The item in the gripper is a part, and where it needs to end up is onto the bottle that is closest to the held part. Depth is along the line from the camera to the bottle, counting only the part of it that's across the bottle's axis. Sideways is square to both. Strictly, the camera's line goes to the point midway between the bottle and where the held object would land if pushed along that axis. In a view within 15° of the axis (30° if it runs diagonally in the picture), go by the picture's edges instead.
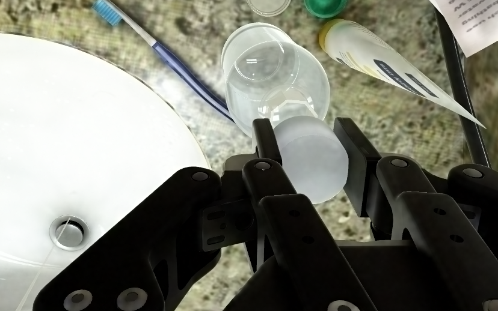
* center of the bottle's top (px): [293, 122]
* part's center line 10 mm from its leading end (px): [306, 160]
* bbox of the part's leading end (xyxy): [265, 115, 337, 181]
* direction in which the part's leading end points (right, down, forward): [-0.01, -0.26, 0.97]
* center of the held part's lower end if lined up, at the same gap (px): [306, 147]
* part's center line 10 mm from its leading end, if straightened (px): [306, 159]
